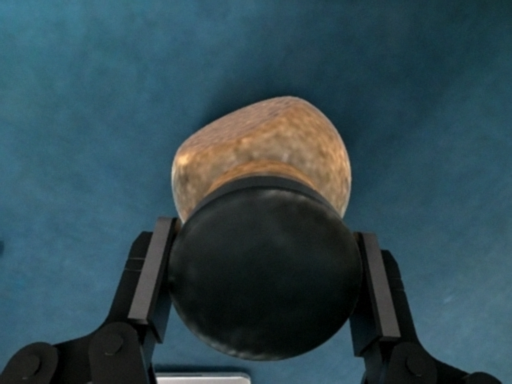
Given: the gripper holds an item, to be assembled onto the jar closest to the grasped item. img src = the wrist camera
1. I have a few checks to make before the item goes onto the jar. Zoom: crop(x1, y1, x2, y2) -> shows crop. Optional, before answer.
crop(110, 30, 410, 330)
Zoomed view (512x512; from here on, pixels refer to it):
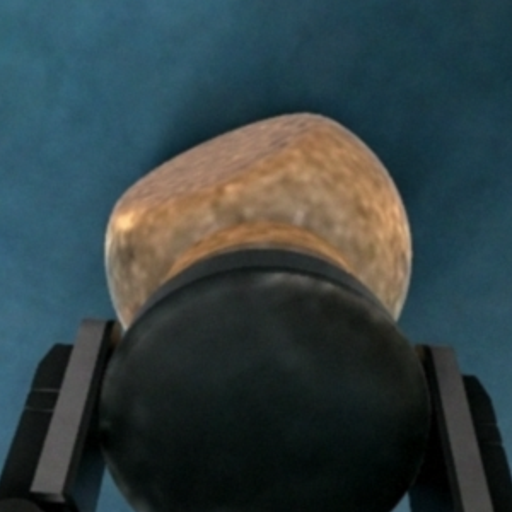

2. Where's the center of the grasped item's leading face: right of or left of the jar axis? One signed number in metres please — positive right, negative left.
-0.0009

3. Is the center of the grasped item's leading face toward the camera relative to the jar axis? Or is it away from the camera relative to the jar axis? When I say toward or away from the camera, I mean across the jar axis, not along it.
Away

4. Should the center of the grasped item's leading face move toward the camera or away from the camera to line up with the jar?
Toward

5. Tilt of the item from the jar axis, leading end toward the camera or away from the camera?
Away

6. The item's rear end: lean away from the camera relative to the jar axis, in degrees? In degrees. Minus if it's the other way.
-10
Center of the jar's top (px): (263, 349)
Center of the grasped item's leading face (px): (262, 391)
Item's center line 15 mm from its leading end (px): (264, 427)
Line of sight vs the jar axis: 33°
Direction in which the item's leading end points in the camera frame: [0.00, -0.27, 0.96]
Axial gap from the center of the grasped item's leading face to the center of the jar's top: 0.0091 m
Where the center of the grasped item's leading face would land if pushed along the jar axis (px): (261, 367)
